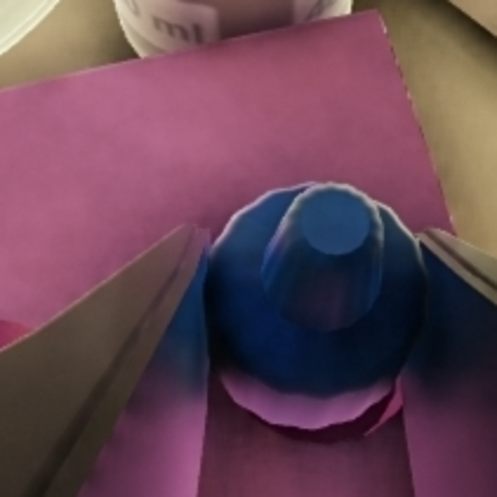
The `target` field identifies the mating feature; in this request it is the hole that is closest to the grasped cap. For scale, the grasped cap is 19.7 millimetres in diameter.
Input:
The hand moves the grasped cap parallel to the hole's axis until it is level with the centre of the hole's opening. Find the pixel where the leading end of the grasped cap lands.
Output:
(303, 342)
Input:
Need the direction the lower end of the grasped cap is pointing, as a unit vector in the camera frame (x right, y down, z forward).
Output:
[0.01, 0.46, 0.89]
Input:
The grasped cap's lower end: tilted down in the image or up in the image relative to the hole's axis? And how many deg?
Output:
2 degrees down
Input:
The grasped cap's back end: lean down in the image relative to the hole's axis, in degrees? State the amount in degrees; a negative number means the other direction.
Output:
-2
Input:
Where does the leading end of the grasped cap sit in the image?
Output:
(307, 325)
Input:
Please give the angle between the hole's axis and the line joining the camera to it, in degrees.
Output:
11
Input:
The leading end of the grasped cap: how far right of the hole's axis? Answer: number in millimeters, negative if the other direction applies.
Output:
-2
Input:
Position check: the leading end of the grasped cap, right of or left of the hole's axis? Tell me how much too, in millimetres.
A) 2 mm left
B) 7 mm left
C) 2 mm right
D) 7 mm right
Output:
A
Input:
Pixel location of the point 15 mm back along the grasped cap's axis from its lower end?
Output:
(319, 280)
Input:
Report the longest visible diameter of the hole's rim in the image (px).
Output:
202
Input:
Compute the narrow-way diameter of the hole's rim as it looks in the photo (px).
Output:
193
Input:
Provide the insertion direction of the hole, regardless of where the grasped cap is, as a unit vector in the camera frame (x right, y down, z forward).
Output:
[0.03, 0.43, 0.90]
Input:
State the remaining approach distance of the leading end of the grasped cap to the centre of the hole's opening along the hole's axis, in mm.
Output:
Hard to tell when looking along the axis: roughly 5 to 16 mm. A side view would settle it.
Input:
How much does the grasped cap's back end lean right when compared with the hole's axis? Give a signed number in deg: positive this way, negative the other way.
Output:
+1
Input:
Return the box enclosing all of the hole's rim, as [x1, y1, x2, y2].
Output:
[220, 248, 422, 444]
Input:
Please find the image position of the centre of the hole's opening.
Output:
(322, 344)
